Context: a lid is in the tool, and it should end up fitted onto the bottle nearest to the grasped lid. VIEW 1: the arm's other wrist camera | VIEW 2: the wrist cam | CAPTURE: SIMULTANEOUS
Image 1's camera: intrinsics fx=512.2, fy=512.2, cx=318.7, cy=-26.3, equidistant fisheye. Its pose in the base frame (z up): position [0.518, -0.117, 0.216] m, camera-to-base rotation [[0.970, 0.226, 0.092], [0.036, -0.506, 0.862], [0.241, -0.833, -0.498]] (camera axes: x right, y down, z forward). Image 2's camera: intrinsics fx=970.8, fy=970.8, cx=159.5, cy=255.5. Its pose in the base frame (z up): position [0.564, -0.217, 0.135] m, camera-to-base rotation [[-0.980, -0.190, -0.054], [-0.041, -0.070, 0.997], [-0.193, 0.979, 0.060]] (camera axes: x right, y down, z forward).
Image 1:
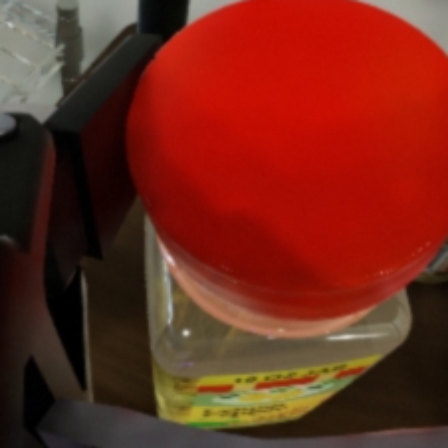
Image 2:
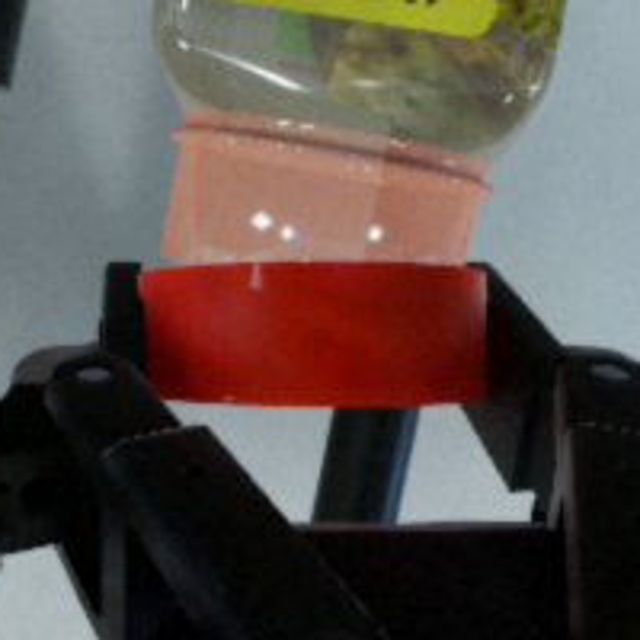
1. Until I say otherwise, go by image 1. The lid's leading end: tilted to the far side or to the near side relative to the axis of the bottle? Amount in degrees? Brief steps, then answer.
Leading end at (301,172)
20 mm back along its center line: (305,109)
If it were straight, that would be at (330,96)
The difference has a component of 17.8 px to the near side
At about 4.55 px/mm, that's 17.8 / 4.55 = 3.9 mm
Its back end leans asin(3.9 / 20) = 11° that way, so its leading end points to the far side
=> Far side, 11 degrees
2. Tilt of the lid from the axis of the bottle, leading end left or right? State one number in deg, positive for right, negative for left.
8
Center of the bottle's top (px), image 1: (284,217)
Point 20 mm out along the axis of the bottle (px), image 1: (305,160)
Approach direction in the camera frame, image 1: [-0.24, 0.83, 0.50]
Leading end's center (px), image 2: (306,275)
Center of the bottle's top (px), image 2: (326,170)
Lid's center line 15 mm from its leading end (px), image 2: (307,367)
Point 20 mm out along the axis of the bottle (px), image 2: (301,290)
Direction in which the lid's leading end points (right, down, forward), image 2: [0.00, -1.00, 0.09]
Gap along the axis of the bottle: 17.3 mm
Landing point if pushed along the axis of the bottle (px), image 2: (328,170)
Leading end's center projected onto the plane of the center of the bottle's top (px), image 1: (283,220)
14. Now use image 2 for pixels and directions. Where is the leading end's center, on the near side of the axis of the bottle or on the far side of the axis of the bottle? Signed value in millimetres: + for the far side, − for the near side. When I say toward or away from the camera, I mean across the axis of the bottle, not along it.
-0.6
